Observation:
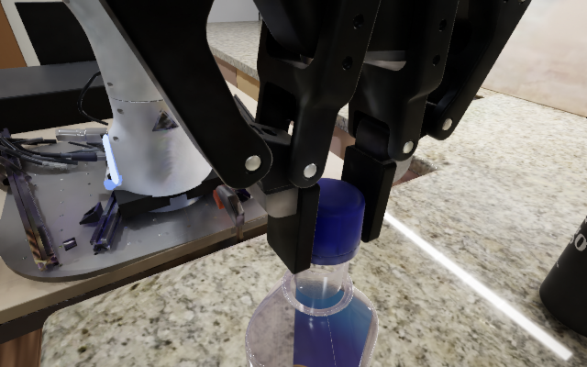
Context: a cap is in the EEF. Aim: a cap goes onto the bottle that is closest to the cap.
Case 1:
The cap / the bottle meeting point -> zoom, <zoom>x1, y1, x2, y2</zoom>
<zoom>230, 160, 380, 310</zoom>
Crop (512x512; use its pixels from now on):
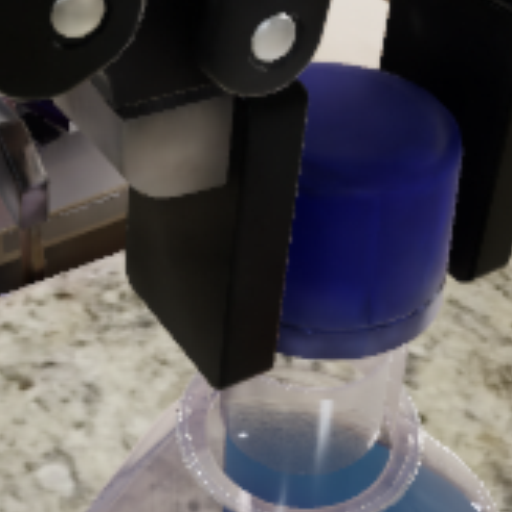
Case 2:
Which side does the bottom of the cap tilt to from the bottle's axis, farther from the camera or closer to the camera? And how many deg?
6° closer
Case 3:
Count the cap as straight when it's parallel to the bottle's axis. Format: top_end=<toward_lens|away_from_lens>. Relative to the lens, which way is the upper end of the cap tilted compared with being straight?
top_end=away_from_lens
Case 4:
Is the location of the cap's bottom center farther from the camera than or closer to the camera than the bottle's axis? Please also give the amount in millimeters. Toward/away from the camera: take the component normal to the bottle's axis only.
0.3 mm farther
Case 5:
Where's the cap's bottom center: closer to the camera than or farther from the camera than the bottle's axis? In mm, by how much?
0.3 mm farther
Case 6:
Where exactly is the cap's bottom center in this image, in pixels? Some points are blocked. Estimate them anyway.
(315, 277)
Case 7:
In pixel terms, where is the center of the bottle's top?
(308, 321)
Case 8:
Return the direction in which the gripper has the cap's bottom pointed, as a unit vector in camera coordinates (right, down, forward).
[-0.03, 0.89, 0.45]
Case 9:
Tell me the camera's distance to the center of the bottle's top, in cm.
14.1 cm
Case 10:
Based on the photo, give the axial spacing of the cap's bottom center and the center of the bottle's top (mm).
7.3
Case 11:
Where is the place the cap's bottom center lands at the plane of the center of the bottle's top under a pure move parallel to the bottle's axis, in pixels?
(311, 320)
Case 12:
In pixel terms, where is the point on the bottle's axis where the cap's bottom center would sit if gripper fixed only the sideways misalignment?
(312, 278)
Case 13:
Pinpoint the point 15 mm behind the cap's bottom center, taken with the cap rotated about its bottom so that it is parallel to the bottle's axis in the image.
(325, 181)
